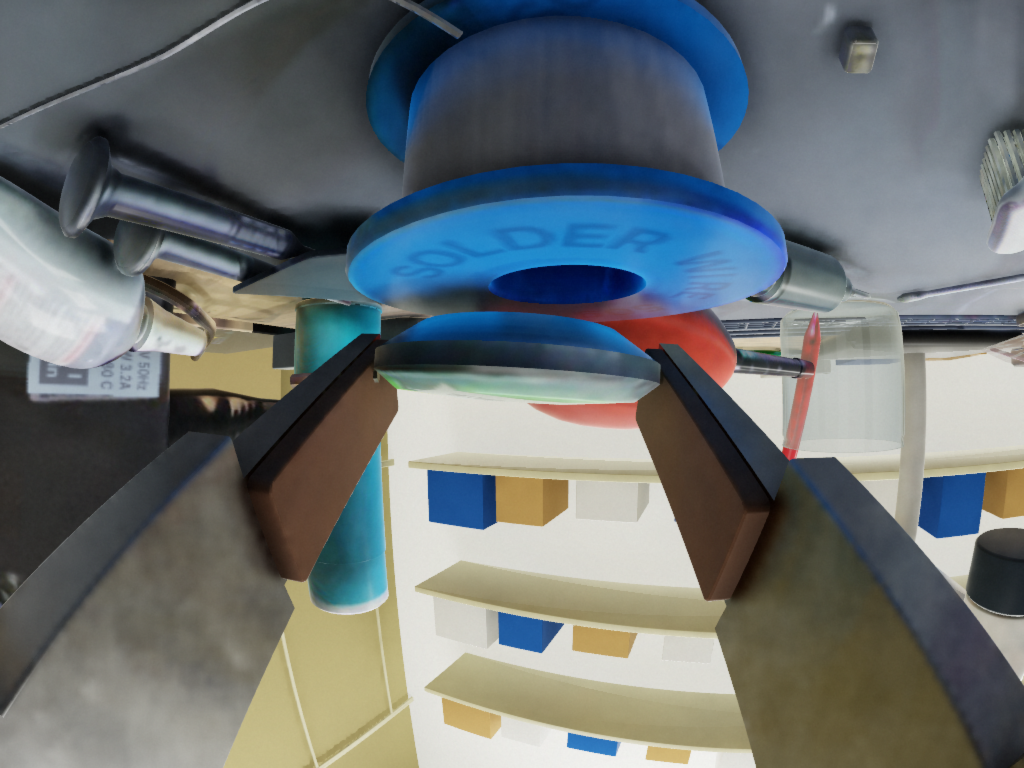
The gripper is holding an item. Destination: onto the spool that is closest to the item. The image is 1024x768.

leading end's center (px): (519, 332)
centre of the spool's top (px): (567, 287)
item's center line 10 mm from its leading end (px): (516, 390)
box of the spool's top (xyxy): [344, 192, 787, 323]
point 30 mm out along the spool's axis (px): (570, 515)
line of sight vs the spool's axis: 76°
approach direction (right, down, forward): [-0.01, -1.00, 0.03]
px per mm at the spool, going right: 7.5
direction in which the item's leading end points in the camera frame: [0.06, -1.00, 0.04]
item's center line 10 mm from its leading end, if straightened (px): (520, 390)
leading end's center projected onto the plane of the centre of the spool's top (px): (519, 314)
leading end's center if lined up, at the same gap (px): (568, 310)

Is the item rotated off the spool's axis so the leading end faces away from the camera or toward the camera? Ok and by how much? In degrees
away, 1°

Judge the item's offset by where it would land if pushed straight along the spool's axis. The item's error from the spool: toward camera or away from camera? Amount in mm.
Away from camera, 19 mm.

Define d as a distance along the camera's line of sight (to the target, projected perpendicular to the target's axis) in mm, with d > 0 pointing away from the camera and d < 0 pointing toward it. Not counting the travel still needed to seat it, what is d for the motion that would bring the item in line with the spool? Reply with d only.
-19

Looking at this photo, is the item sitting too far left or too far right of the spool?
It's sitting too far left.

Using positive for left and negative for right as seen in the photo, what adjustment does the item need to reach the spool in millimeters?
-7 mm
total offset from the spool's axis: 20 mm
